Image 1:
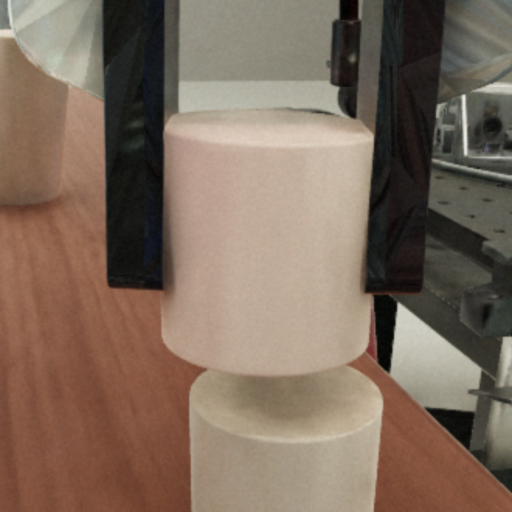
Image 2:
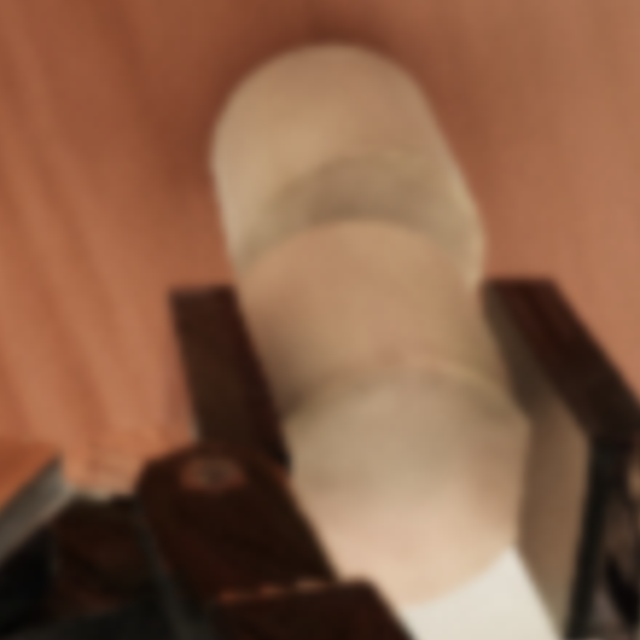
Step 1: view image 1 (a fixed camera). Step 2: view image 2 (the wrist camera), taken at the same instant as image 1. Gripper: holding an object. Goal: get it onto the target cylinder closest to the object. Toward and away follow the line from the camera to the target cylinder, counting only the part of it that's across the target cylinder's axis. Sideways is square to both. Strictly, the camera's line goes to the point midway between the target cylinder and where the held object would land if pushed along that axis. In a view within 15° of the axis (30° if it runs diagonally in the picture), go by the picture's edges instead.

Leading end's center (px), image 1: (265, 336)
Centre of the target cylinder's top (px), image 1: (286, 391)
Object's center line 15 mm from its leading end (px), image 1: (269, 232)
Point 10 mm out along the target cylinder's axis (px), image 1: (288, 329)
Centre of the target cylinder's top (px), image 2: (362, 266)
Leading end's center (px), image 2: (346, 337)
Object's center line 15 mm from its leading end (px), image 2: (371, 414)
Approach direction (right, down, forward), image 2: [-0.03, -0.51, 0.86]
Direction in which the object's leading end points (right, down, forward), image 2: [-0.04, -0.48, 0.87]
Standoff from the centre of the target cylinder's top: 1.00 cm
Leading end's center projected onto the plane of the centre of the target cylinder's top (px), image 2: (331, 289)
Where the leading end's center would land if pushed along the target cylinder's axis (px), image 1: (263, 400)

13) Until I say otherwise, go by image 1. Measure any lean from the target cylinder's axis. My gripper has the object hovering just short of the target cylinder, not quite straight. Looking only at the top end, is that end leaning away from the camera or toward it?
Away from the camera.

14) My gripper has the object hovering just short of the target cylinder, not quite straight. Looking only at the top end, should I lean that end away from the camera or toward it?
Toward the camera.

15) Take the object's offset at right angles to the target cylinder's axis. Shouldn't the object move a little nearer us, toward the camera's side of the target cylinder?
No

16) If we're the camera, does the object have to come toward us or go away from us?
away from us

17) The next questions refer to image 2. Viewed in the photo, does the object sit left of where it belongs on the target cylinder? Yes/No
Yes

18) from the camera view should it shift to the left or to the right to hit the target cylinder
to the right

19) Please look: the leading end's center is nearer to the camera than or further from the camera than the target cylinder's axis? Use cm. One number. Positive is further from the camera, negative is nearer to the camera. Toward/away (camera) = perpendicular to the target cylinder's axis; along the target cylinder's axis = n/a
+0.17

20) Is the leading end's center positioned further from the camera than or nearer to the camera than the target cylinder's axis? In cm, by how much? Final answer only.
0.17 cm further
